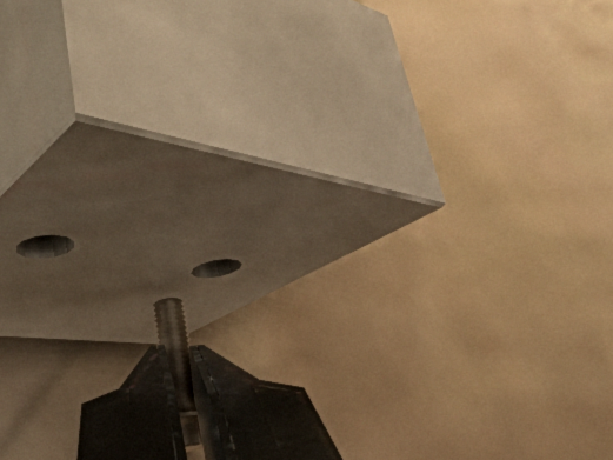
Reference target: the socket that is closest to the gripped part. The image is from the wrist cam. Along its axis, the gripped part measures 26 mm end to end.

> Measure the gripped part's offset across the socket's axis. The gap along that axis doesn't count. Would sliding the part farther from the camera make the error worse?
Yes
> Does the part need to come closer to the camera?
Yes.
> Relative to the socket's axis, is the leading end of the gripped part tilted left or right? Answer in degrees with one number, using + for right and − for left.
+1
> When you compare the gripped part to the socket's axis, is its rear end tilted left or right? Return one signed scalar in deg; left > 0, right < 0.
+1
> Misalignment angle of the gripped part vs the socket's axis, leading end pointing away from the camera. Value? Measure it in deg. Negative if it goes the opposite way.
0
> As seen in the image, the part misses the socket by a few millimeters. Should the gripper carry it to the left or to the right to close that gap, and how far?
To the right, 9.6 mm
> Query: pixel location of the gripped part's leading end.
(168, 301)
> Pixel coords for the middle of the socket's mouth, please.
(216, 268)
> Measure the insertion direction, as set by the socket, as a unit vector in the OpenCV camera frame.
[-0.14, -0.92, 0.36]
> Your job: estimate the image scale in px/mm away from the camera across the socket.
1.9
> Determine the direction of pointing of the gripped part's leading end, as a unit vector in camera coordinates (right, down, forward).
[-0.13, -0.93, 0.35]
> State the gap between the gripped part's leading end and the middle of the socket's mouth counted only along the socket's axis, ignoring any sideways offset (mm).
3.6 mm
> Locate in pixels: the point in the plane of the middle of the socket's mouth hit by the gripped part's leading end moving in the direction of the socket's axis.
(165, 283)
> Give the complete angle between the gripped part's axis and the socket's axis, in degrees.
1°
